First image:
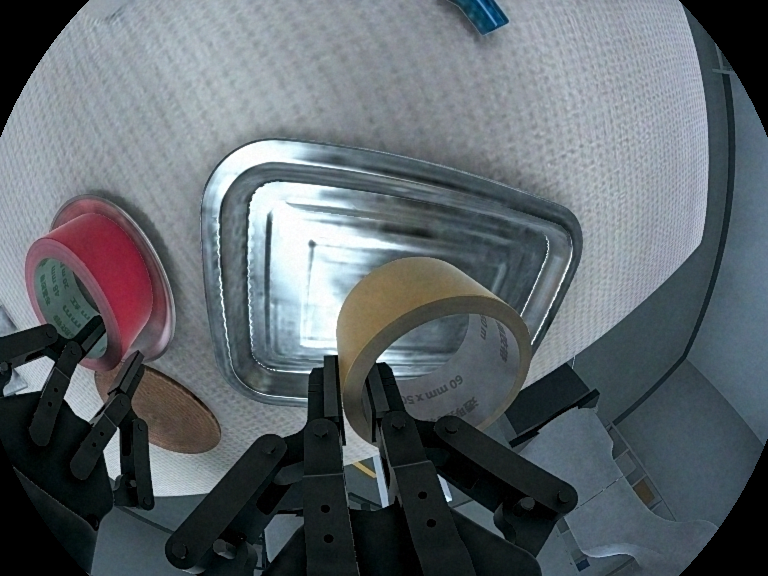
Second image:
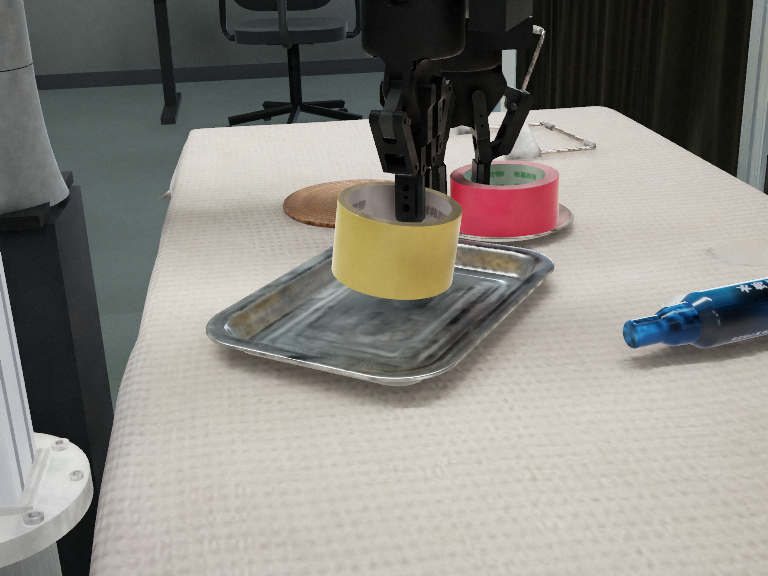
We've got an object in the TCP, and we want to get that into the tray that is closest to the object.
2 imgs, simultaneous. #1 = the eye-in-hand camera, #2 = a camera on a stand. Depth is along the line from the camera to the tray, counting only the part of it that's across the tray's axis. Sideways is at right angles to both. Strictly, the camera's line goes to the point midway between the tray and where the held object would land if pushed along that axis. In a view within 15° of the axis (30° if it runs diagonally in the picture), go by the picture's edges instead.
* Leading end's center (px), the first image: (412, 330)
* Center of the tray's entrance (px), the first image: (411, 317)
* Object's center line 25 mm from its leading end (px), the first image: (425, 352)
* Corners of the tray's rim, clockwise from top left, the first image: (223, 159), (582, 232), (502, 392), (237, 392)
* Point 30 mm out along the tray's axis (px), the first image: (425, 348)
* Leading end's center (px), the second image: (392, 273)
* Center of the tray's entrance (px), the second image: (391, 290)
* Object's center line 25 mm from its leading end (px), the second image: (395, 242)
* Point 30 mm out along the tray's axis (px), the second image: (390, 253)
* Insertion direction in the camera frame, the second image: [0.03, 0.93, 0.37]
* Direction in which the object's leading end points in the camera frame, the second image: [-0.10, 0.90, 0.42]
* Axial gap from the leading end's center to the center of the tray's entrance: 13.0 mm
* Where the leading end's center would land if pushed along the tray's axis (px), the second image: (392, 289)
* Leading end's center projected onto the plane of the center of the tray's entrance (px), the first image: (407, 318)
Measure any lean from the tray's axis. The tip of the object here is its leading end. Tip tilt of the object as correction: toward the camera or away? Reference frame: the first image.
As correction, the tip should be tilted 7.2° toward the camera.
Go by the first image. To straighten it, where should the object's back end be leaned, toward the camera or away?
It should be leaned away from the camera.
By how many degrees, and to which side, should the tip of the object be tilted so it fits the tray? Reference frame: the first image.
3.8° to the right
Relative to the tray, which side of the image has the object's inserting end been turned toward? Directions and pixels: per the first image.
Left
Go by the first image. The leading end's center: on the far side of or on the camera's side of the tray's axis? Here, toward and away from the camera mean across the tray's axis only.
Camera's side
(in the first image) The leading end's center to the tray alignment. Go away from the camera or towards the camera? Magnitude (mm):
1.4 mm away
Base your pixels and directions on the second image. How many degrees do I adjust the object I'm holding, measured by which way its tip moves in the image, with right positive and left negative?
7.5°
